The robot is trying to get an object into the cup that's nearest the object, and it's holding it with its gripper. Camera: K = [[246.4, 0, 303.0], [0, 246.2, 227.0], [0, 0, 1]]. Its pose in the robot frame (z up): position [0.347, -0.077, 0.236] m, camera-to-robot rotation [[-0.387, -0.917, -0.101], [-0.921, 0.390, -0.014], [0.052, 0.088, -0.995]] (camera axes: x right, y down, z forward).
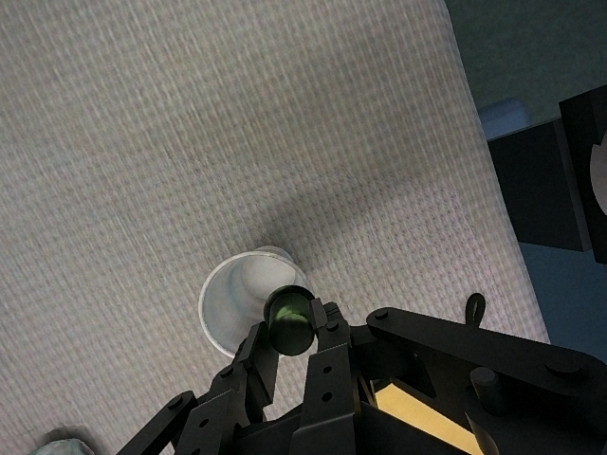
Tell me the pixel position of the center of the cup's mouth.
(257, 308)

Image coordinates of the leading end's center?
(291, 311)

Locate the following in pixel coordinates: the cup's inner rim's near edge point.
(265, 255)

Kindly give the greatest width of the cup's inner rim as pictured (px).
109

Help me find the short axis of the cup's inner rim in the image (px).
104

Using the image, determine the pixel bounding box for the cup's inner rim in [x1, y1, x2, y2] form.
[202, 255, 311, 360]

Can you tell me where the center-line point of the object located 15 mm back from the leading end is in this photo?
(291, 323)

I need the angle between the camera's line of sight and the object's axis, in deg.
24

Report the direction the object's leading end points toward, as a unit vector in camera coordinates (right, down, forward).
[-0.06, -0.09, 0.99]

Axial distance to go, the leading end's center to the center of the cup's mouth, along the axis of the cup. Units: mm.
3.9 mm

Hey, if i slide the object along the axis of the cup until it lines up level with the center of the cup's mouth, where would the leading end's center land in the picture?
(291, 308)

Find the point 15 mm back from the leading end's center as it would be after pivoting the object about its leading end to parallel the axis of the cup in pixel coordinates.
(291, 322)

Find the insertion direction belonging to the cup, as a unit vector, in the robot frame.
[0.00, 0.00, -1.00]

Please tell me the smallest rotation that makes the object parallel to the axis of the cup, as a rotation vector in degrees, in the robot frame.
[0, 0, 0]

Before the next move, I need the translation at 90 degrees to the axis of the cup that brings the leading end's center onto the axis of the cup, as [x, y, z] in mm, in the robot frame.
[8.7, 19.4, 0.0]

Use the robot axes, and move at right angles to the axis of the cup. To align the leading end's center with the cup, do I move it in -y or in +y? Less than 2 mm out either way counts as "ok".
+y
